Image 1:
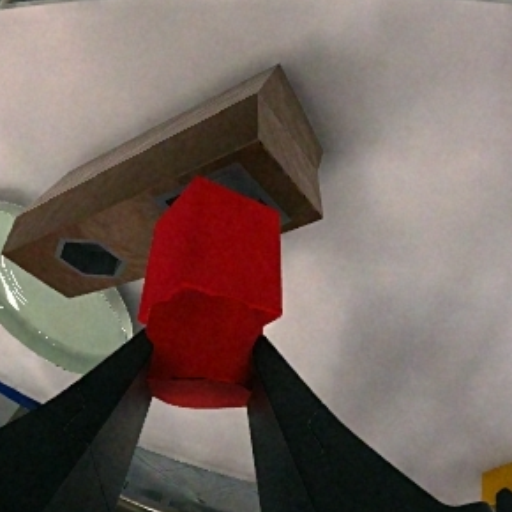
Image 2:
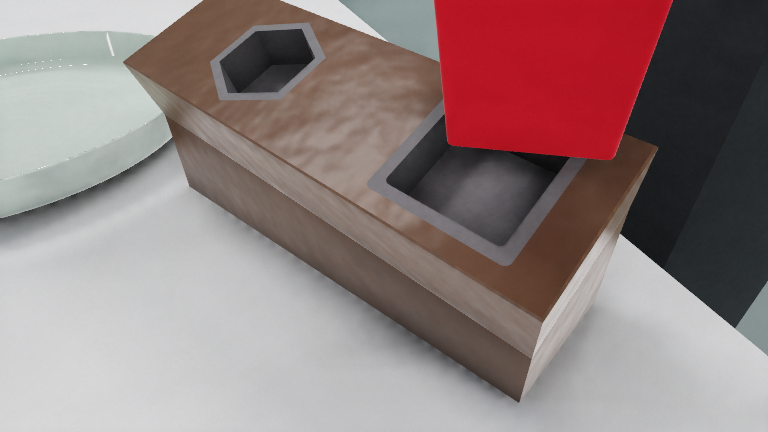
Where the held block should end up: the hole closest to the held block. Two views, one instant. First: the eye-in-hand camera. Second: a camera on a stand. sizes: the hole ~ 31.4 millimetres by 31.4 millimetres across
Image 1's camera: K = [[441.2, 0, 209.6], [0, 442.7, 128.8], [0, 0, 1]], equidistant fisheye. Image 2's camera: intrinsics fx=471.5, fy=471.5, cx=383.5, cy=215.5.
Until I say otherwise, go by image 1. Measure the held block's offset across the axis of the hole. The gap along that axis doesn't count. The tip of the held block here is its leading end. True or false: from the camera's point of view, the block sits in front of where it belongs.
True

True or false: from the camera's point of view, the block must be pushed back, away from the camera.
True

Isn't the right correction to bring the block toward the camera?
No

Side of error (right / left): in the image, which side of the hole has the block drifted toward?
Left

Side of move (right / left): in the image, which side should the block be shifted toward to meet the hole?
Right

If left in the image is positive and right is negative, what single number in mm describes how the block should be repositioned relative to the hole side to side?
-2 mm

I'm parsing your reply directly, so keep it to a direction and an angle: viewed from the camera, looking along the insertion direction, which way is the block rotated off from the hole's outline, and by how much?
counterclockwise 24°

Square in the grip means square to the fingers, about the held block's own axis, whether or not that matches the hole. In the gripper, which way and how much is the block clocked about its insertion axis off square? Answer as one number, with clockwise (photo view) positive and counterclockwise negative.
29°

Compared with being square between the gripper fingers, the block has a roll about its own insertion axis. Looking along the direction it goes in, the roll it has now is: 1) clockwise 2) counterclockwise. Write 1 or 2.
1

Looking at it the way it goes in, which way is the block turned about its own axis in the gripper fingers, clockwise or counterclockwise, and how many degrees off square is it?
29° clockwise
